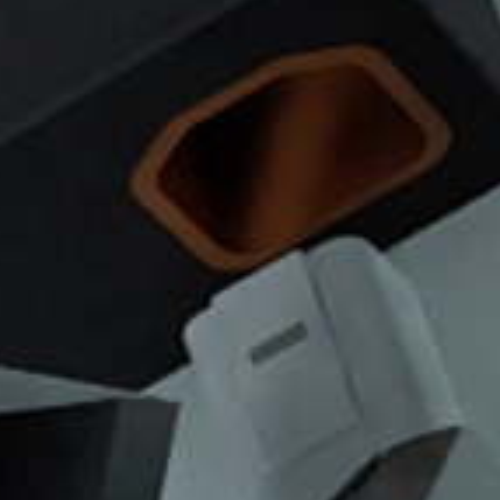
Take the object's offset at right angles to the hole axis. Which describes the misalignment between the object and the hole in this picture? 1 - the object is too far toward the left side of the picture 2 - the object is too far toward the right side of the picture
1

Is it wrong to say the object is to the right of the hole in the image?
Yes

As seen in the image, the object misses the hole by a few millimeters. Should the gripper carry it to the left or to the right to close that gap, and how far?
To the right, 2 mm

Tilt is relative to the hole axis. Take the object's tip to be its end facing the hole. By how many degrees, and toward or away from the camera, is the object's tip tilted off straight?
3 degrees, toward the camera.

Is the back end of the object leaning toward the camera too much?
No

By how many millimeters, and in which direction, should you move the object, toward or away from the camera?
2 mm toward the camera

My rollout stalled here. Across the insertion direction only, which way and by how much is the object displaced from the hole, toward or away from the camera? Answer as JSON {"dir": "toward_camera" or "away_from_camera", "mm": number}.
{"dir": "away_from_camera", "mm": 2}
